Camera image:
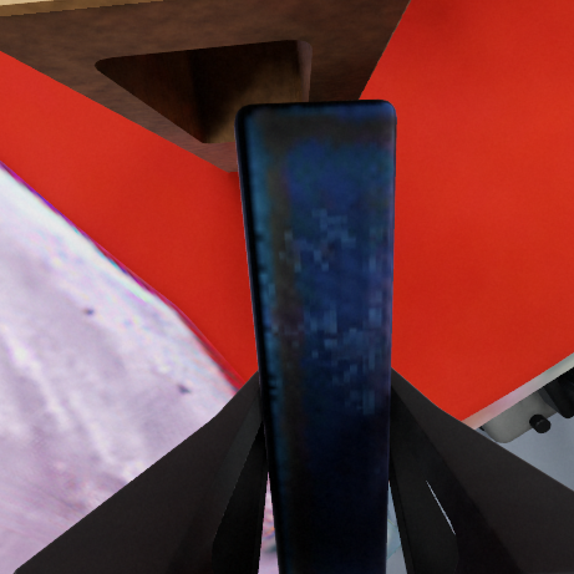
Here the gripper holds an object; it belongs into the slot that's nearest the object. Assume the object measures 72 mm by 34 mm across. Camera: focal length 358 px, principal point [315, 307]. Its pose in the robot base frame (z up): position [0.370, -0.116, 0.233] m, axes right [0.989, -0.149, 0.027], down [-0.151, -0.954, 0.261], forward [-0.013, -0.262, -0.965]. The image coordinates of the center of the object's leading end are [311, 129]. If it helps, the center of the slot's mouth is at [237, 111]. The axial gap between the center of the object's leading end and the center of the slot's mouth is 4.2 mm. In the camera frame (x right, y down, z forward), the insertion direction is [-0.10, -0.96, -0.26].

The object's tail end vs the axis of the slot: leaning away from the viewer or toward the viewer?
Away

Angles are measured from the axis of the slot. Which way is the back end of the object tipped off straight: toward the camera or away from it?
The back end is tipped away from the camera.

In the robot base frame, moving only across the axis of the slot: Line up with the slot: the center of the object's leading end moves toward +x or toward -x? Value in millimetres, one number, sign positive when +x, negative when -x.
-19

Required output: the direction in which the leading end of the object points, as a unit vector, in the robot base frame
[0.11, 0.99, 0.04]

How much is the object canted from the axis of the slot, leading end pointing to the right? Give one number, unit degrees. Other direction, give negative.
+3

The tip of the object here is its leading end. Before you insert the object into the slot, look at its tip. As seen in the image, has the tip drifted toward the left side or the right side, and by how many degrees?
The right side, 3 degrees

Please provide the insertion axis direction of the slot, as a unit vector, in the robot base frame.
[0.05, 1.00, 0.00]

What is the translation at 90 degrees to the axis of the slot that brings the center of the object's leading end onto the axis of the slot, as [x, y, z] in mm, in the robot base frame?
[-19.1, 0.9, 9.1]

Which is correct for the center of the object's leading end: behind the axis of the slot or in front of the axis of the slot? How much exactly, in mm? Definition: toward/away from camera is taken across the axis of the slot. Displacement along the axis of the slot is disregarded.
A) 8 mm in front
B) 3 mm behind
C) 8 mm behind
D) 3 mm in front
C

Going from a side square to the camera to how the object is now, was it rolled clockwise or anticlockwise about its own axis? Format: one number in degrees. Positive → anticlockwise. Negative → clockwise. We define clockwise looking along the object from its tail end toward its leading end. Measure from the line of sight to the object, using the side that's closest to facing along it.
-2

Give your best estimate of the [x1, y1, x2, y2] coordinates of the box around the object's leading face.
[233, 94, 396, 147]

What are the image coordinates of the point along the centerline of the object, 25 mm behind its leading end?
[314, 217]

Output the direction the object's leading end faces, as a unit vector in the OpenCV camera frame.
[-0.04, -0.95, -0.30]

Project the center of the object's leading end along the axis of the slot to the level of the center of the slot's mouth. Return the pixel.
[309, 113]

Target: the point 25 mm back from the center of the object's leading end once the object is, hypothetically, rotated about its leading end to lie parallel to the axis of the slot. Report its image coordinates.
[319, 217]

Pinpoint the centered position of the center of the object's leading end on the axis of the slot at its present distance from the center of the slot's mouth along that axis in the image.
[240, 129]
